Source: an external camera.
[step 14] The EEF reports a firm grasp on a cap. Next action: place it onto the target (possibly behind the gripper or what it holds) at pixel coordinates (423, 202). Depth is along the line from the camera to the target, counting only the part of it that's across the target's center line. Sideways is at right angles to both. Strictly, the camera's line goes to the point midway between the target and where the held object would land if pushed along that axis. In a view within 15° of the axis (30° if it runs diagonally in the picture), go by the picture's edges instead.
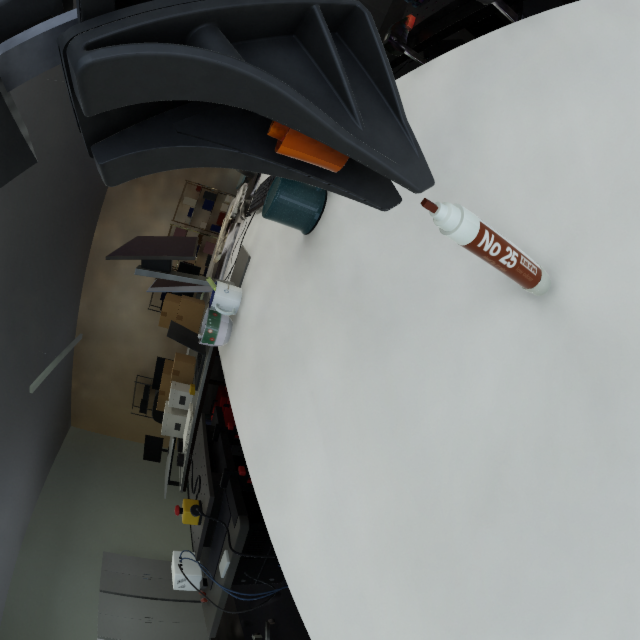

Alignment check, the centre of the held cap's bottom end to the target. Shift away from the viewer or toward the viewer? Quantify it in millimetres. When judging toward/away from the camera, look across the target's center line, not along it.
away, 3.8 mm
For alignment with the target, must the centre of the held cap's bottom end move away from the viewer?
yes
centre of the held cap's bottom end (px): [343, 154]
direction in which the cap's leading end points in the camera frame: [0.88, 0.24, 0.42]
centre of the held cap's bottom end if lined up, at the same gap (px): [339, 156]
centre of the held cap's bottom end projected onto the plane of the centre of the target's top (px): [429, 202]
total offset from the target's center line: 4.0 mm
